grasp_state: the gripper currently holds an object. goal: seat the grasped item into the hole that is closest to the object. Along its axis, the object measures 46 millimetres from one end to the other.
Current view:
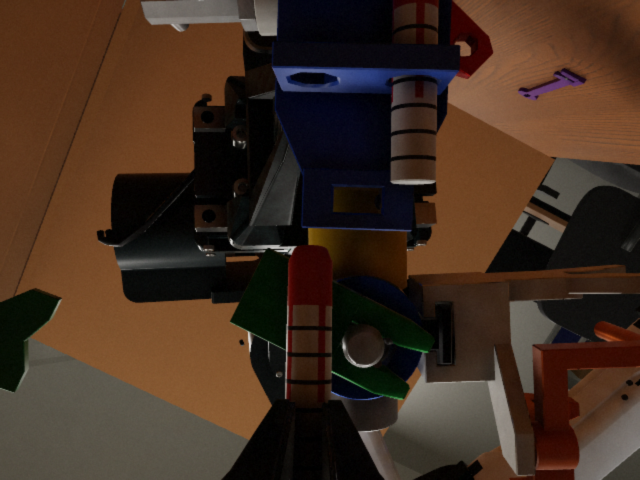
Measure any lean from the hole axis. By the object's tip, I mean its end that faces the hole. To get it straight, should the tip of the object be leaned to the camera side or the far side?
Lean it 13° to the camera side.
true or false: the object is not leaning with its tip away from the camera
false
